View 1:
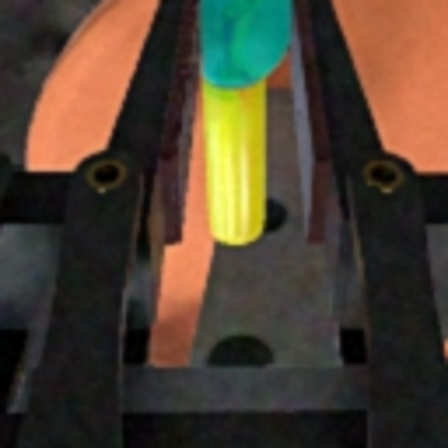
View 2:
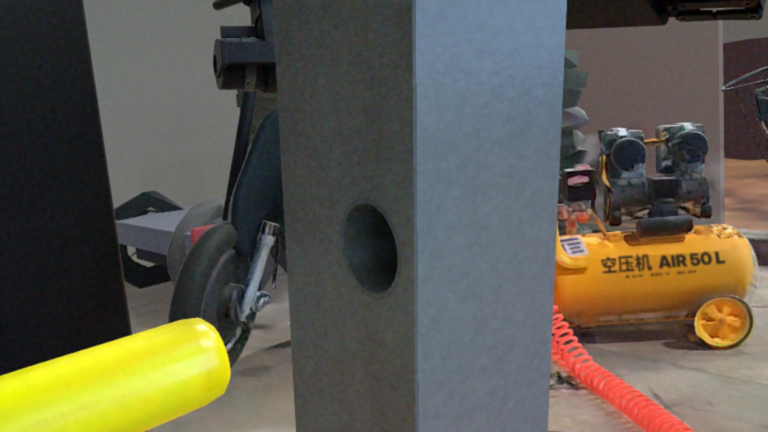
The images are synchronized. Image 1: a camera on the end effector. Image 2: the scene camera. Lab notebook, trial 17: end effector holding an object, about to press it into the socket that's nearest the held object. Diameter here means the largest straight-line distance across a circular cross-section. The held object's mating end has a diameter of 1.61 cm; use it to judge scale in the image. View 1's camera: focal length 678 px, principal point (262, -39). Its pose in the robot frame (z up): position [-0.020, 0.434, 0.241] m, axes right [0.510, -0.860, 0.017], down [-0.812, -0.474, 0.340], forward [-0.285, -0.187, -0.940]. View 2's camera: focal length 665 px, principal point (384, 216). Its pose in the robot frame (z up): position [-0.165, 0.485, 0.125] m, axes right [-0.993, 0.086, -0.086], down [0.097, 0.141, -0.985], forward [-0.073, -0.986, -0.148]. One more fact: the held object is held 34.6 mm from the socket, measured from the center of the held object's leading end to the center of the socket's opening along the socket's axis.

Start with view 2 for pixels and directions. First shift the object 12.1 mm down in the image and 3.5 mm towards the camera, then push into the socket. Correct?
Not yet. That move goes the wrong way. Swing the object's rear end 4 deg up in the image, pivoting on its leading end. Move the object 12.1 mm up in the image and 3.5 mm towards the camera. Then slide it straight in.
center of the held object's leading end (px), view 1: (237, 234)
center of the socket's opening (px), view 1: (240, 363)
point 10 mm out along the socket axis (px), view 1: (239, 336)
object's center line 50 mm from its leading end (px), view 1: (233, 72)
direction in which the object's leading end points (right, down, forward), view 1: [0.01, 0.96, 0.27]
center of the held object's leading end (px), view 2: (220, 352)
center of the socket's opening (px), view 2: (369, 248)
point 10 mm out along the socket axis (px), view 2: (328, 257)
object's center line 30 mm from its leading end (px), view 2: (40, 418)
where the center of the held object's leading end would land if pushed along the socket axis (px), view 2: (374, 306)
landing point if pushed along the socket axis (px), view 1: (240, 325)
